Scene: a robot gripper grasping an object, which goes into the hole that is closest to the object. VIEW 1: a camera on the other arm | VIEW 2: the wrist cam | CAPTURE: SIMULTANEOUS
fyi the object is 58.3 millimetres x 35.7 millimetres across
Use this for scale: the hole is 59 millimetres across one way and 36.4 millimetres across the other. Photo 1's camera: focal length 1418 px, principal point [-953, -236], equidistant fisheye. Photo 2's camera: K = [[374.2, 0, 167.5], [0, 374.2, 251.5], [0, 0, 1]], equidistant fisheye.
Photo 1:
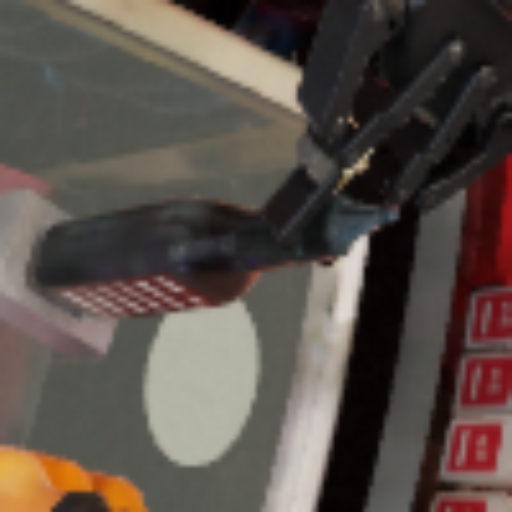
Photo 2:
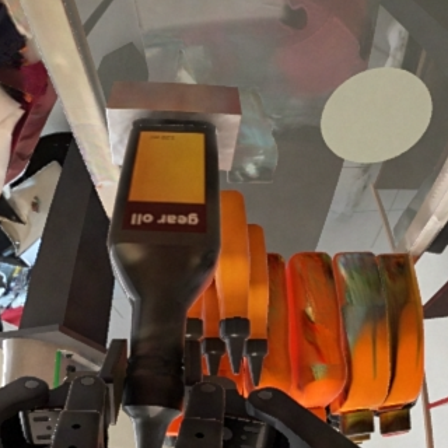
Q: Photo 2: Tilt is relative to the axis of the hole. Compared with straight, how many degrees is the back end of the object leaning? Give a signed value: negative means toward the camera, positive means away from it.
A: -2°
